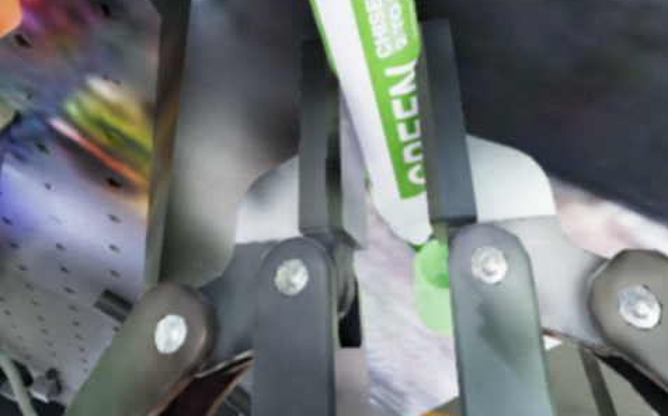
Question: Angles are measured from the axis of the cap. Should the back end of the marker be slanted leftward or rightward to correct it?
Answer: It should be slanted rightward.
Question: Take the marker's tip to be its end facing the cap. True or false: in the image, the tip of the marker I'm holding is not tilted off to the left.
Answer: True
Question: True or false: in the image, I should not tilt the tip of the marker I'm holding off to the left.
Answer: False
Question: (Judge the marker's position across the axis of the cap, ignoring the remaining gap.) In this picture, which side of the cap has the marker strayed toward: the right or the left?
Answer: It has strayed toward the left.
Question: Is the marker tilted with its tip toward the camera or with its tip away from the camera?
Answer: It's tilted 2° with its tip away from the camera.
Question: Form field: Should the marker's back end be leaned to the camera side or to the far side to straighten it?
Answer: The back end should be leaned 2° to the far side.
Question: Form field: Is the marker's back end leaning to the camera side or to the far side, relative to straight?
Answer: The back end leans 2° to the camera side.
